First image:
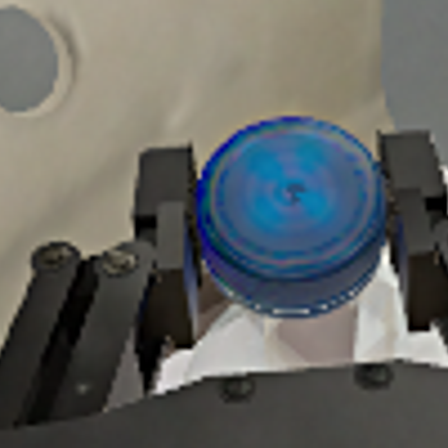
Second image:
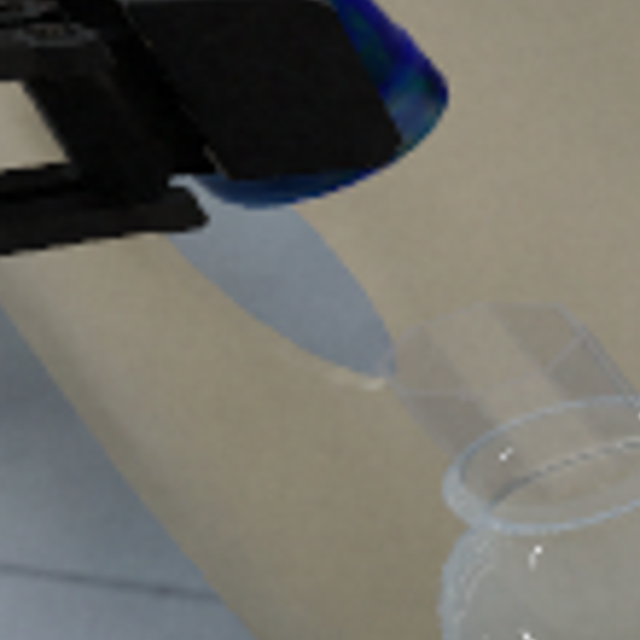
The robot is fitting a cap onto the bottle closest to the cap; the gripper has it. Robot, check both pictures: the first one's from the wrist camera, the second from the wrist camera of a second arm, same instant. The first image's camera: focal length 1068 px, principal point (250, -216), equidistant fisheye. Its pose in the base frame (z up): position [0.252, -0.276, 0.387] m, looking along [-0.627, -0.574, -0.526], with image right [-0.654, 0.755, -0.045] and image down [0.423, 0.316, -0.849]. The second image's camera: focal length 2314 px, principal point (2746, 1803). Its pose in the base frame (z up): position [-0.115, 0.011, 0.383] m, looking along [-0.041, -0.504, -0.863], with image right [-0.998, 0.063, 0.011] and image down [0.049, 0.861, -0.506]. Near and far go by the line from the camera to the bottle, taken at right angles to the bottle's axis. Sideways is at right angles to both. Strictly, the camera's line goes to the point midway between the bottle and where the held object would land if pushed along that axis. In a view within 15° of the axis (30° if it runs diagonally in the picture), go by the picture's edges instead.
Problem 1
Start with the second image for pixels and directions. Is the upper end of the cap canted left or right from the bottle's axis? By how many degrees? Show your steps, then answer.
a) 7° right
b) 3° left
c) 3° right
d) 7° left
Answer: Leading end at (328, 134)
10 mm back along its center line: (246, 48)
If it were straight, that would be at (257, 44)
The difference has a component of 11.9 px left
At about 9.24 px/mm, that's 11.9 / 9.24 = 1.3 mm
Its upper end leans asin(1.3 / 10) = 7° that way, so its leading end points right
Answer: d

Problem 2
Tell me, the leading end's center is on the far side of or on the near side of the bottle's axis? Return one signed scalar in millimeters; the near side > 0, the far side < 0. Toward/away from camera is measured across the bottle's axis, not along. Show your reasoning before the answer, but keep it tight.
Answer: The second image: leading end at (328, 134), bottle at (482, 348)
The first image: leading end at (292, 238), bottle at (330, 311)
Let g be the gap along the axis, d the offset away from the second image's camera, and s the offset to the right in the second image
s ≈ 1.5 mm
In the second image it looks 23.9 mm out along the axis: 0.93 g + 0.36 d = 23.9
In the first image it looks -6.7 mm across the axis (right is positive): -1.0 d - 0.04 s = -6.7
Solving: g = 23.1 mm, d = 6.6 mm
Answer: -6.6

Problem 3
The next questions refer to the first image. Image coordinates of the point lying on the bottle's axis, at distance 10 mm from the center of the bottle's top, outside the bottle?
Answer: (330, 284)

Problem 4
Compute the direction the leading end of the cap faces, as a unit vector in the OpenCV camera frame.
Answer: [0.05, 0.77, 0.63]

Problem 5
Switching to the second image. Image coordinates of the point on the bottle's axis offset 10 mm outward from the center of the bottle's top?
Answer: (419, 268)

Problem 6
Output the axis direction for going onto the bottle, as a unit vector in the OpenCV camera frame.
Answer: [-0.01, 0.51, 0.86]

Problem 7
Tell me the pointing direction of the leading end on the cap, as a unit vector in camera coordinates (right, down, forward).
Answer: [0.08, 0.43, 0.90]

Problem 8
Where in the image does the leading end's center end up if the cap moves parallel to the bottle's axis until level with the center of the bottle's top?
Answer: (478, 324)

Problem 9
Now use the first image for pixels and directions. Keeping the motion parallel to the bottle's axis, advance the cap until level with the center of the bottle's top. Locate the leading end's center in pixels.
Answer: (294, 305)

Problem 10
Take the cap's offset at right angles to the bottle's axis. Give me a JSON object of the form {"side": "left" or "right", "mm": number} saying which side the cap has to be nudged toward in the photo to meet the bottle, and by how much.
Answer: {"side": "right", "mm": 6.6}

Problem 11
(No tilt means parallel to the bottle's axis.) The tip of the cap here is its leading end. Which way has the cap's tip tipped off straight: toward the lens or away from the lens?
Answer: Away from the lens, by 7°.

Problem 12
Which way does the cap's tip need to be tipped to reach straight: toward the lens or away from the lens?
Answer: Toward the lens, by 7°.
